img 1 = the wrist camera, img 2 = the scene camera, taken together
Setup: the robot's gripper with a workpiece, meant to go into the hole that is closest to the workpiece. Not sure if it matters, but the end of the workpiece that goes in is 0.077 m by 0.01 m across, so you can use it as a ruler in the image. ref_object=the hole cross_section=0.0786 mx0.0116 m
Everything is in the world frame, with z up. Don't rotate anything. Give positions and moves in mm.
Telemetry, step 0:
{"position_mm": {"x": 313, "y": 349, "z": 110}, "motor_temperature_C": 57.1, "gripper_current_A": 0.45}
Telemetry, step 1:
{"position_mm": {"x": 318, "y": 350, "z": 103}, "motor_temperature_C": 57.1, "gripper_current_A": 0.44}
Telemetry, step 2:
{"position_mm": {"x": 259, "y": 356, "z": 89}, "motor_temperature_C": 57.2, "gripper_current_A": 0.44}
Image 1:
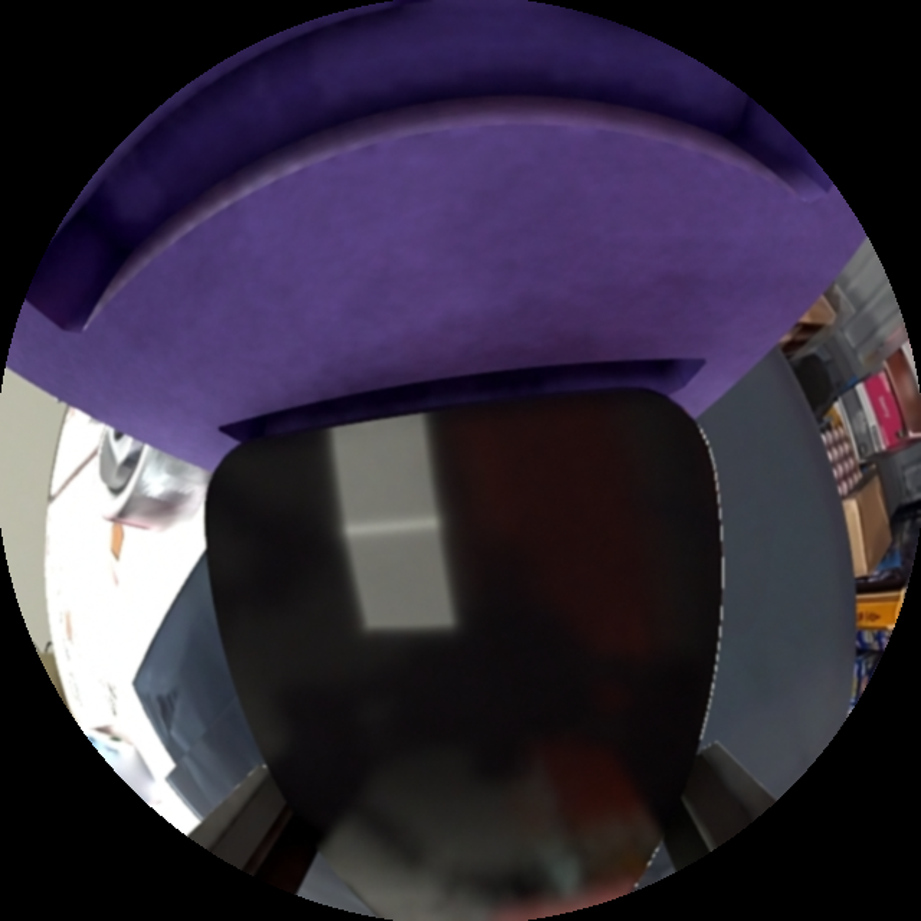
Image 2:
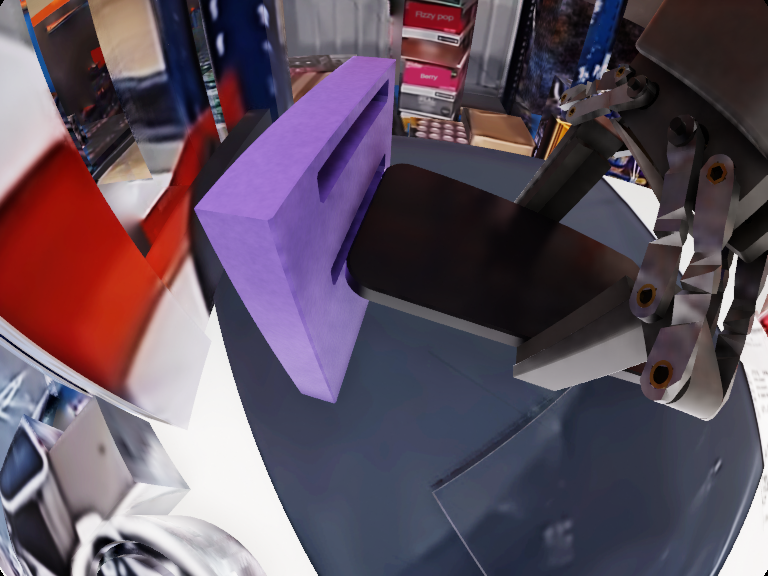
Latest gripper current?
0.44 A
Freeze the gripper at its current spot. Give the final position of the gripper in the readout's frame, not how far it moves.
{"x": 259, "y": 356, "z": 89}
